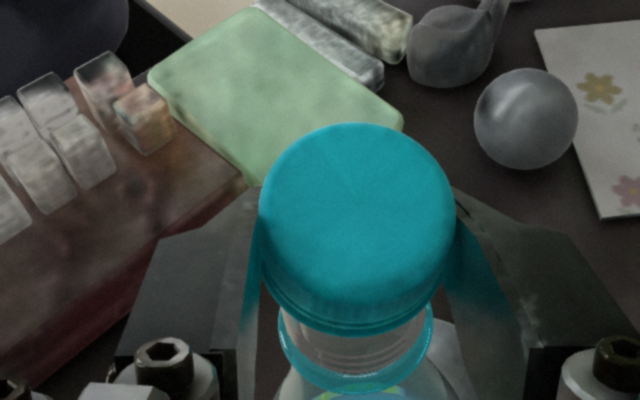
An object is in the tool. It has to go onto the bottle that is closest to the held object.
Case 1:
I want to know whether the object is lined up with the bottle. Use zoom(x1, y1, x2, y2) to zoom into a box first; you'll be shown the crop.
zoom(260, 100, 530, 370)
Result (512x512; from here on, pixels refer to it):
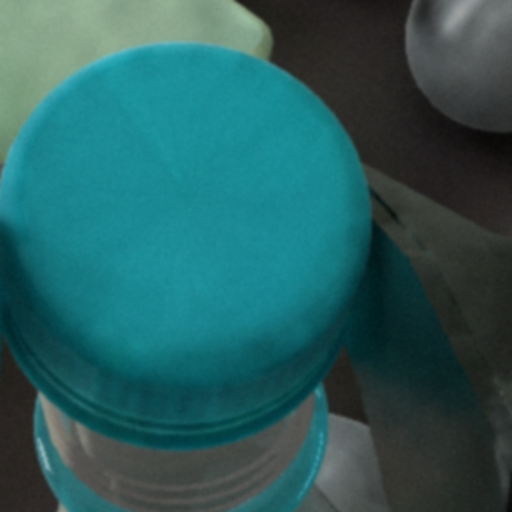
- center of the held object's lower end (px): [173, 274]
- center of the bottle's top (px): [173, 337]
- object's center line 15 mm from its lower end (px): [184, 209]
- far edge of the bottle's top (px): [164, 228]
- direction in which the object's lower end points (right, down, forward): [-0.02, 0.40, 0.92]
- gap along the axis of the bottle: 6 mm
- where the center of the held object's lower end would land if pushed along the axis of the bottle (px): [176, 310]
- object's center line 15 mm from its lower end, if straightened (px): [165, 173]
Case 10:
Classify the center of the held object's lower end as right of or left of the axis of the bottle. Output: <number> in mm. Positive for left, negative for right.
0
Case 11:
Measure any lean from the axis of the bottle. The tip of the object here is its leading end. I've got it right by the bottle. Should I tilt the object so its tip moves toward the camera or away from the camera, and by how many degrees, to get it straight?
Tip toward the camera, 13°
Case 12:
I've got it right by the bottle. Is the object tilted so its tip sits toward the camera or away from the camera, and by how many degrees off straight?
Tip away from the camera, 13°
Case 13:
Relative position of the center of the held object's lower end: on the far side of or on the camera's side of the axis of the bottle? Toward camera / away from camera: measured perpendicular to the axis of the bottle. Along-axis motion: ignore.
far side
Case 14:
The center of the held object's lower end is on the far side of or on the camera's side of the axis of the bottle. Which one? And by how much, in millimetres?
far side, 3 mm
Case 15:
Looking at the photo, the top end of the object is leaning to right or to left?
right
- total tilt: 14 degrees
